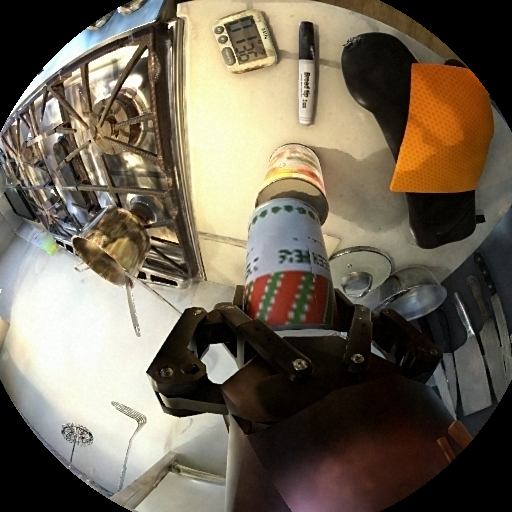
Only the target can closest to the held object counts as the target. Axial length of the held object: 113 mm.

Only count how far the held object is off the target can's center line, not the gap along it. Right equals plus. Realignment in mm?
6.1 mm

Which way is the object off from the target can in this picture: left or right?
left

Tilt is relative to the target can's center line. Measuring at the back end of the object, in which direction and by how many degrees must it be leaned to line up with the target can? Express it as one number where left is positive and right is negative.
+9°

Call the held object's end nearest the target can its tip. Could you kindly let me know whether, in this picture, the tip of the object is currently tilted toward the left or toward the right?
The tip is tilted toward the left.

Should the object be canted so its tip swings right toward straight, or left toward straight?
Right

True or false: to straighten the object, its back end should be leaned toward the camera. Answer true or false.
true

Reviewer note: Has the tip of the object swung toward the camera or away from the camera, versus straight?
The tip has swung 5° toward the camera.

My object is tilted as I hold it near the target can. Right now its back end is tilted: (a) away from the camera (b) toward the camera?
a

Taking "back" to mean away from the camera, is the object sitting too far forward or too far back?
too far back

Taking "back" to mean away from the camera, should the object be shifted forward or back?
forward
